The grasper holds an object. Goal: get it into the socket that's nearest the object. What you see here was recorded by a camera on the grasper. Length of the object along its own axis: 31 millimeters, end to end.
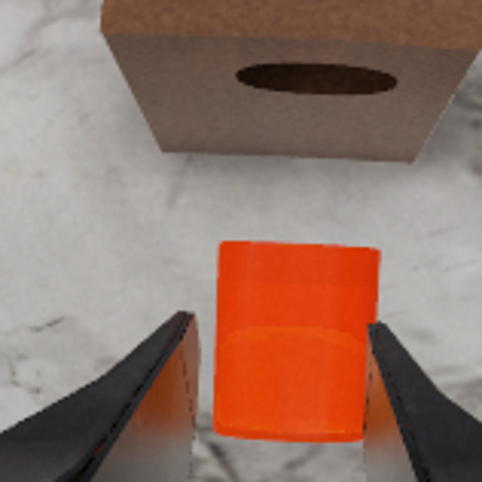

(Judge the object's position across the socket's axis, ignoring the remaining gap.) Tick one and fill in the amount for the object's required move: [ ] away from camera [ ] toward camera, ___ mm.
Away from camera, 4.5 mm
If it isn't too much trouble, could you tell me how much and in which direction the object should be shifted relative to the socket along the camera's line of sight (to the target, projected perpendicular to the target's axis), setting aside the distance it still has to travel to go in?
4.5 mm away from the camera
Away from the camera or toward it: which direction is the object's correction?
Away from the camera.
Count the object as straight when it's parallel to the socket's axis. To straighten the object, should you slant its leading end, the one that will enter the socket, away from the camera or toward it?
away
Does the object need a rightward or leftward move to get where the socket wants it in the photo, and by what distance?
Rightward, 1.6 mm
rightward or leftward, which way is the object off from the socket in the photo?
leftward
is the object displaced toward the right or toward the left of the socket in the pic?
toward the left
